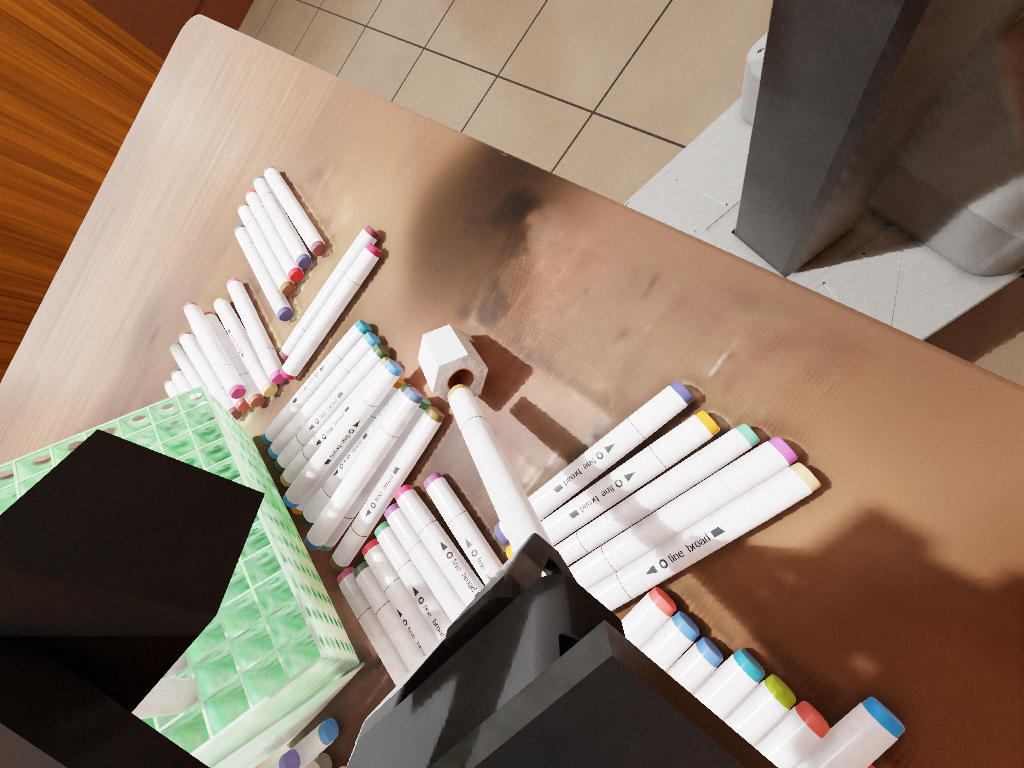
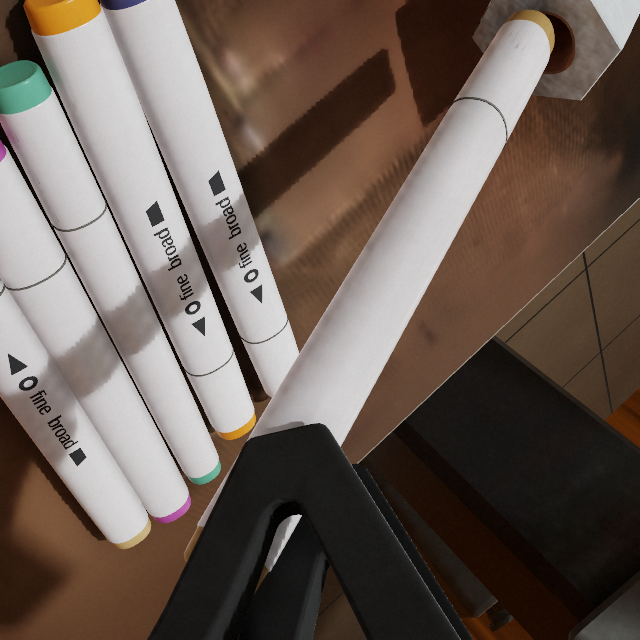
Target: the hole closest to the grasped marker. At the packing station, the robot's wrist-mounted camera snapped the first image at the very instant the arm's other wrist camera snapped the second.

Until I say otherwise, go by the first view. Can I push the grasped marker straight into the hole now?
Not yet. Shift the grasped marker 5.4 mm to the right and 3.6 mm nearer to the camera. Then slide it straight in.
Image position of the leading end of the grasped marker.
(457, 392)
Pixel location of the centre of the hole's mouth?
(460, 380)
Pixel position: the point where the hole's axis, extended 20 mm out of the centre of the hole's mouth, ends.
(470, 397)
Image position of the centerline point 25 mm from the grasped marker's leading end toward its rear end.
(468, 415)
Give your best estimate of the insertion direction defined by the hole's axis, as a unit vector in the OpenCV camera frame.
[-0.38, -0.53, 0.76]
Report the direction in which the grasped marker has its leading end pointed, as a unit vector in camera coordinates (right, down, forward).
[-0.37, -0.54, 0.75]
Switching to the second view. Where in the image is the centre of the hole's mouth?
(542, 43)
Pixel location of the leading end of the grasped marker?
(531, 33)
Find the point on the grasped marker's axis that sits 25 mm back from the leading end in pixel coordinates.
(495, 96)
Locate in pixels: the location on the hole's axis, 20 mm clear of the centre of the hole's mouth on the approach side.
(515, 92)
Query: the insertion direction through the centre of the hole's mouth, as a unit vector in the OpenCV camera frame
[0.47, -0.77, 0.44]
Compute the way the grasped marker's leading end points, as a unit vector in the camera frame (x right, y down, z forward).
[0.47, -0.76, 0.45]
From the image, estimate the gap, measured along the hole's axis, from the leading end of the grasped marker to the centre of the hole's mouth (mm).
5.0 mm
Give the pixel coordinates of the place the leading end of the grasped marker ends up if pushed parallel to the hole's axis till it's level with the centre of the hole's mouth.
(538, 21)
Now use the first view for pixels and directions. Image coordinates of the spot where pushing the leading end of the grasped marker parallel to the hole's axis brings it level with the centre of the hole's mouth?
(455, 388)
